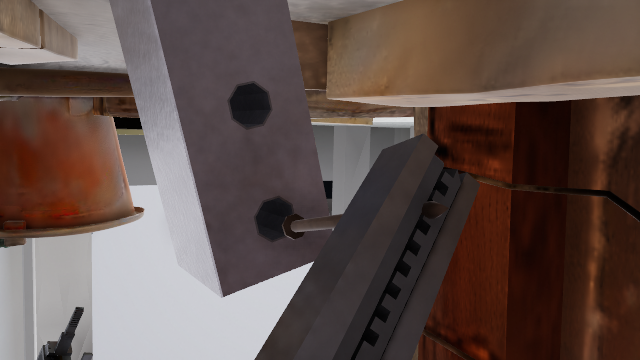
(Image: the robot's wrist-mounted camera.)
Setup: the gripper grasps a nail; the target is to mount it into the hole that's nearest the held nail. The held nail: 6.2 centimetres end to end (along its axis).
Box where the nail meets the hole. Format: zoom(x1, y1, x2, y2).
zoom(220, 160, 370, 310)
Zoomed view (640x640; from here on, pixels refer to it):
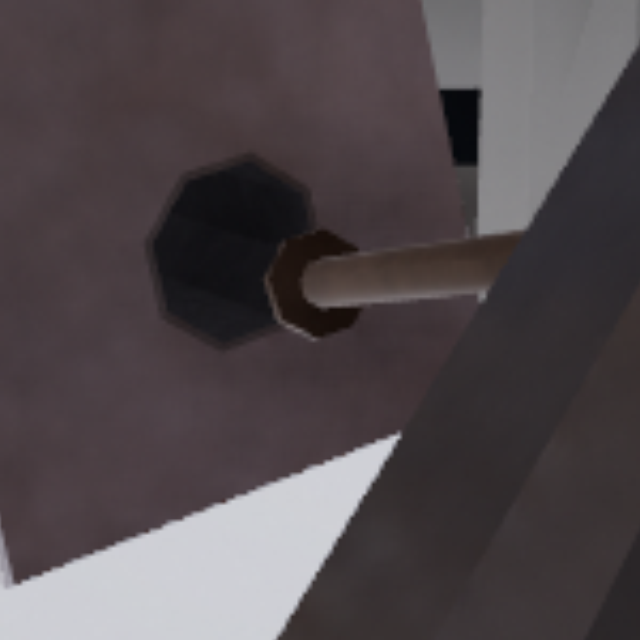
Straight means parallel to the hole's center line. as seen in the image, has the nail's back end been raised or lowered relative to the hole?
it's been raised.
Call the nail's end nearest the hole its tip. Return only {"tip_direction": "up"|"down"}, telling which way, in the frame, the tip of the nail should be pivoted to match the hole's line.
{"tip_direction": "up"}
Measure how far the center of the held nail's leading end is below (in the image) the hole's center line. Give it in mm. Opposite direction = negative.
0.3
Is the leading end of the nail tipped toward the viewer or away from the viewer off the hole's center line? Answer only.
Away
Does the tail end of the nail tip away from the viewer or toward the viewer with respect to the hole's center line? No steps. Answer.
Toward
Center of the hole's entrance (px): [236, 252]
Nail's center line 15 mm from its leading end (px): [423, 271]
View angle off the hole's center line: 27°
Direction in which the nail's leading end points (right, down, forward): [-0.44, 0.12, 0.89]
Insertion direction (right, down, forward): [-0.50, -0.08, 0.86]
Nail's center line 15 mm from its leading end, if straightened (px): [441, 327]
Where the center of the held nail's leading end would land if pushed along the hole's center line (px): [227, 254]
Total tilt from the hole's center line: 13°
